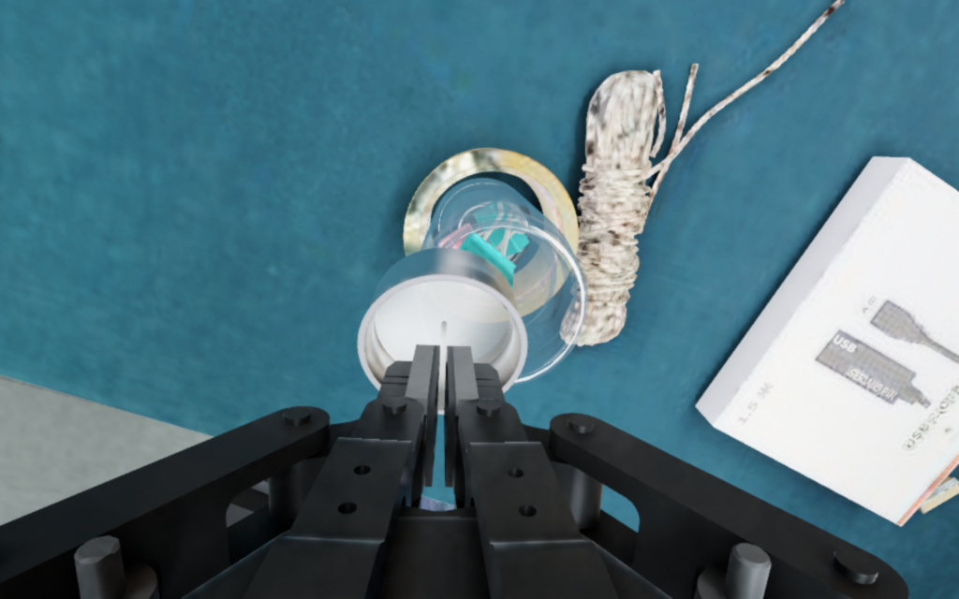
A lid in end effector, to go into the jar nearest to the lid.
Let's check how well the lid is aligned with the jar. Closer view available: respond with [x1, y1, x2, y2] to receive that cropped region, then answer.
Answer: [250, 120, 700, 570]
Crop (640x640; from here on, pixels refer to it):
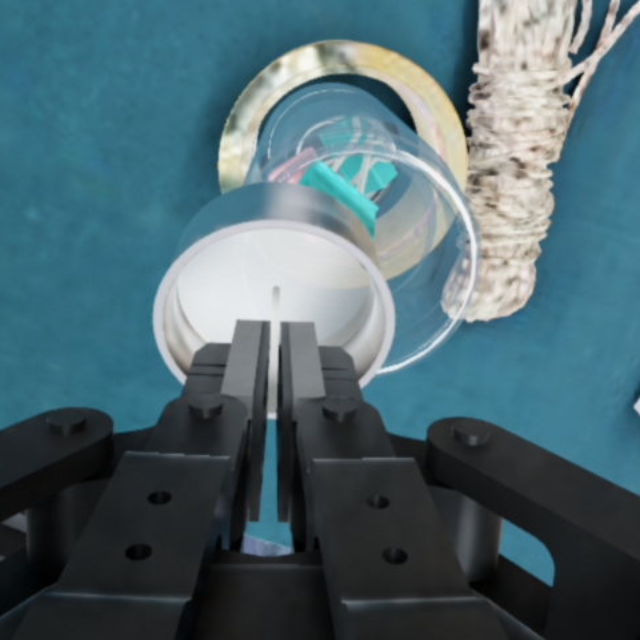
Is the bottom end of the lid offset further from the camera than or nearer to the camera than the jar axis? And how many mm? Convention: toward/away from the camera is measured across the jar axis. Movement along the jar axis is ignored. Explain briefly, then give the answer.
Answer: Leading end at (276, 273), jar at (357, 265)
Gap along the axis ≈ 8.2 mm
Pushed straight in, it lands at (277, 263)
Its miss has a component of 7.7 px nearer to the camera
Scale that way ≈ 3.92 px/mm
Offset = 7.7 / 3.92 = 2.0 mm
Answer: nearer, 2.0 mm
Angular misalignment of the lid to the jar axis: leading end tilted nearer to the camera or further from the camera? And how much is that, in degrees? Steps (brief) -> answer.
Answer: If it were straight, the lid would be seen about 17° from end-on
It's seen about 32° from end-on
Its rear end leans 32 - 17 = 15° further from the camera, so its leading end points nearer to the camera
Answer: nearer, 15 degrees
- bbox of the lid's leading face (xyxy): [174, 181, 378, 354]
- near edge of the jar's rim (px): (351, 155)
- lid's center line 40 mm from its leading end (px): (272, 384)
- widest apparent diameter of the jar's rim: 222 px
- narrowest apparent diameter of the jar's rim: 211 px
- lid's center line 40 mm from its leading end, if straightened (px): (270, 337)
